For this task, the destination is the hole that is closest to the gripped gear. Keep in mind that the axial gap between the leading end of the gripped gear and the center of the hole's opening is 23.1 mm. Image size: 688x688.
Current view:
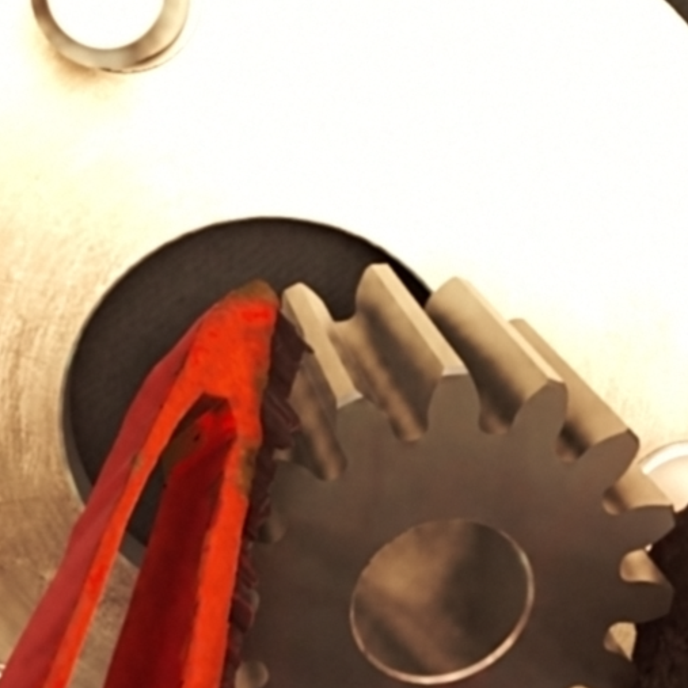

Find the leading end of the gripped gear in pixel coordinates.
(371, 457)
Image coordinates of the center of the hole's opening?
(269, 421)
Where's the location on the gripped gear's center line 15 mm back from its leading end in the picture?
(409, 535)
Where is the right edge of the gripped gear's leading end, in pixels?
(565, 405)
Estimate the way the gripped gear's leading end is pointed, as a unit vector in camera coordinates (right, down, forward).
[-0.17, -0.30, 0.94]
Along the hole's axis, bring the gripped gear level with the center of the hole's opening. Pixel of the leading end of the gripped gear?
(348, 389)
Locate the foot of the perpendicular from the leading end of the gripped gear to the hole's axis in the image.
(277, 496)
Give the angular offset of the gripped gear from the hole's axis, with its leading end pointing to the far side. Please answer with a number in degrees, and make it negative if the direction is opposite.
-8.7
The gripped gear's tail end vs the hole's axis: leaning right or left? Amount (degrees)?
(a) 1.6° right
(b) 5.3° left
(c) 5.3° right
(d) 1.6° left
c
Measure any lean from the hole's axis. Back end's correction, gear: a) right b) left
b
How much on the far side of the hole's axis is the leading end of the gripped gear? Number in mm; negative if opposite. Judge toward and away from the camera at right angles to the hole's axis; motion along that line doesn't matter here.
-2.0
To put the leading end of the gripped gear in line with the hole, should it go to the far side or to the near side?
far side
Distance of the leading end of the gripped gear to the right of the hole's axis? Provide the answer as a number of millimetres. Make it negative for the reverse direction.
10.3
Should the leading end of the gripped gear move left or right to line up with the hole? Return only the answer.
left
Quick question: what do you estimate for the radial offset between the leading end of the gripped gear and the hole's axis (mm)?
10.5
